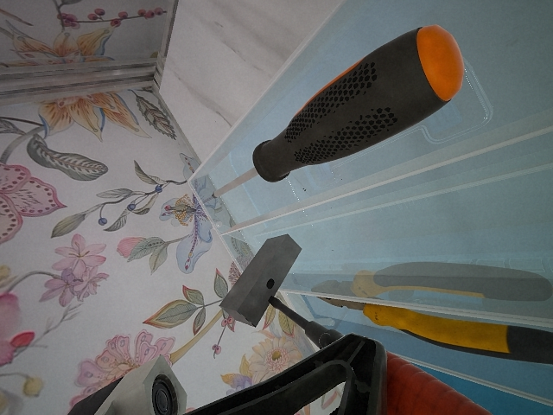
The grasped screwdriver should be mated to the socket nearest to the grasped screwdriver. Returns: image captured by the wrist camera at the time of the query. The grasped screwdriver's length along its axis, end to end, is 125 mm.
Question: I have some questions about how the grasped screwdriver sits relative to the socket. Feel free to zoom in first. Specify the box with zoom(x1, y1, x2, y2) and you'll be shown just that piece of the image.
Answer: zoom(230, 260, 330, 360)
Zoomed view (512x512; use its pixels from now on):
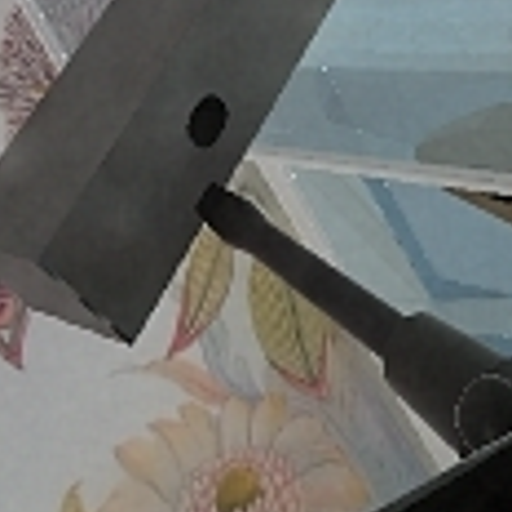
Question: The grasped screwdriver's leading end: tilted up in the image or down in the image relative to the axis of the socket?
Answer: Up
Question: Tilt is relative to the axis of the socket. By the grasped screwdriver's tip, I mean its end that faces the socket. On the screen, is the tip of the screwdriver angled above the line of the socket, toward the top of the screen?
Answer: Yes
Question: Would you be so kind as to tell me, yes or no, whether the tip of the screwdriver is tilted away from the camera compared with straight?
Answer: Yes
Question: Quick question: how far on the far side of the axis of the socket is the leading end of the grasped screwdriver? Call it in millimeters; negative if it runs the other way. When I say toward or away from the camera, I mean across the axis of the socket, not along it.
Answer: -0.8
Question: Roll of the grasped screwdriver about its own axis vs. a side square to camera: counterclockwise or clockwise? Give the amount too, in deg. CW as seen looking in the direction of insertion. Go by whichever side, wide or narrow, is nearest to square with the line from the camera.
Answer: Can't tell exactly from this view: somewhere between 7 degrees clockwise and 22 degrees counterclockwise. A closer look or another angle would help.
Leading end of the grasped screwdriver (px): (203, 196)
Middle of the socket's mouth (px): (207, 121)
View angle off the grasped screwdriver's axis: 29 degrees
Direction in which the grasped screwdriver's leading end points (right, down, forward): [-0.43, 0.06, 0.90]
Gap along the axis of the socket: 2.1 mm
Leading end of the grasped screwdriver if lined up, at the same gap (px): (215, 121)
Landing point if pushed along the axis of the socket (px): (195, 195)
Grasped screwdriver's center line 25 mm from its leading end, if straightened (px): (319, 213)
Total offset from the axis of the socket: 9.3 mm
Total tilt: 14 degrees
